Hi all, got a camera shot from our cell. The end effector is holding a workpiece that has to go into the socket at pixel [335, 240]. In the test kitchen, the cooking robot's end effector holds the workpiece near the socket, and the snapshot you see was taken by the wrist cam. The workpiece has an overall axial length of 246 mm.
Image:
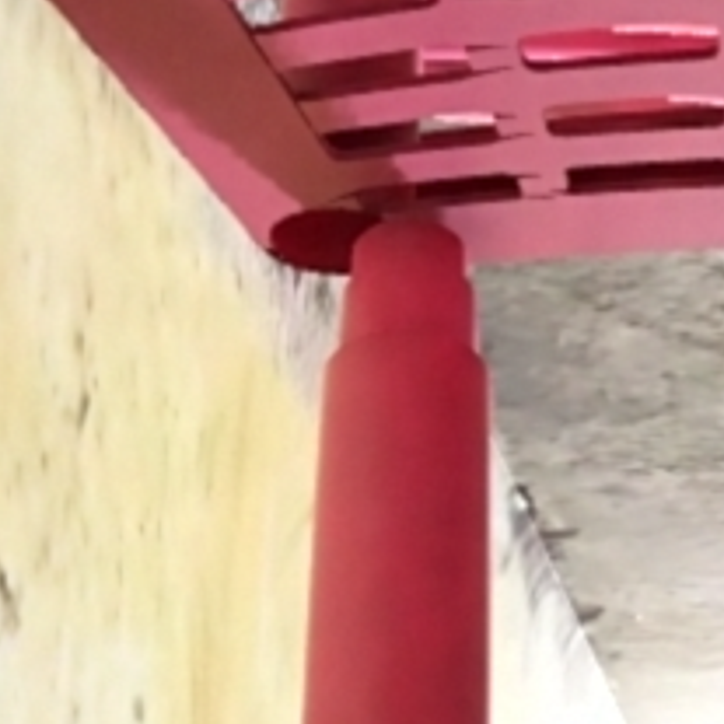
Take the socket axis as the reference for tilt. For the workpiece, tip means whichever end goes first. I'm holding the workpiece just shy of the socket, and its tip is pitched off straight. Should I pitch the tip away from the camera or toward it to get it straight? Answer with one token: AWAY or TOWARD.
TOWARD

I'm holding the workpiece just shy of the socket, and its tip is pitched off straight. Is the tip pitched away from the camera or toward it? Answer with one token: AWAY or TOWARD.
AWAY

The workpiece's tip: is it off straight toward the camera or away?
Away, by 13°.

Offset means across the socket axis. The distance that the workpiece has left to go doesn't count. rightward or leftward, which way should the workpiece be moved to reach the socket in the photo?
leftward
